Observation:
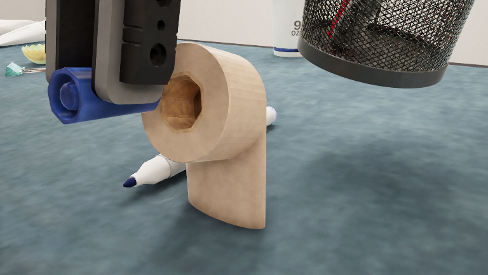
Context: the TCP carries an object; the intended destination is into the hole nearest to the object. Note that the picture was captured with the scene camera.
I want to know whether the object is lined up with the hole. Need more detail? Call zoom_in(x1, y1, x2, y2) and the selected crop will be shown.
zoom_in(50, 0, 290, 240)
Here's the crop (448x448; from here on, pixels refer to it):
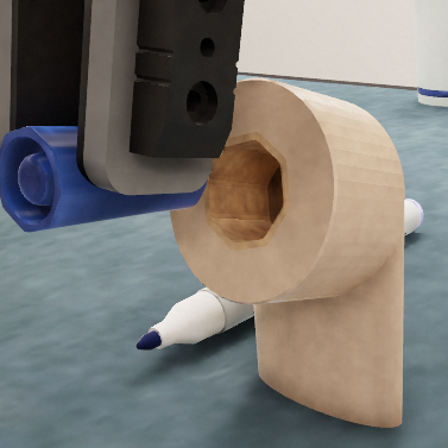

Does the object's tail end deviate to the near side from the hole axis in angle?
yes

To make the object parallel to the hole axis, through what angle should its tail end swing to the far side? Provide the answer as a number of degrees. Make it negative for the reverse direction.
+3.0

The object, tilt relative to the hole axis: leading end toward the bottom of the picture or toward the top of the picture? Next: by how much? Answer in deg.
up, 8.1 deg

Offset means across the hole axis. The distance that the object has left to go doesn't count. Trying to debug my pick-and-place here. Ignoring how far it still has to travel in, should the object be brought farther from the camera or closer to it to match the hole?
Closer

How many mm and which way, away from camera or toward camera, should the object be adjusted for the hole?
3 mm toward the camera.

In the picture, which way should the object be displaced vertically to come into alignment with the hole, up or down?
Down

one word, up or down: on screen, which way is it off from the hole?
up
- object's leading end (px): (178,169)
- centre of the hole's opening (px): (244,191)
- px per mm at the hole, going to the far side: 3.6
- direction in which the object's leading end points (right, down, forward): [0.52, -0.16, 0.84]
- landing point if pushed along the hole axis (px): (235,175)
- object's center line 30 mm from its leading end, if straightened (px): (26,151)
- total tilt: 8.7 deg
